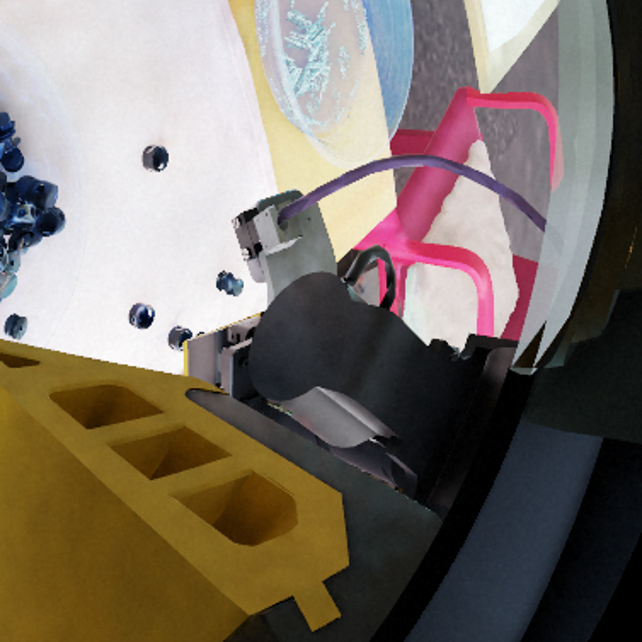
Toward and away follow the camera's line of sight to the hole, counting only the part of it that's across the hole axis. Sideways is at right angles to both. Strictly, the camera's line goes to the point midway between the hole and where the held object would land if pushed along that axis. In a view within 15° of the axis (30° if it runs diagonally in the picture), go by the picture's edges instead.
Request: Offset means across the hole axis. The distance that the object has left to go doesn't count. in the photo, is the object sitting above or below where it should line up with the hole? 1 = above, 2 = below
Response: 1
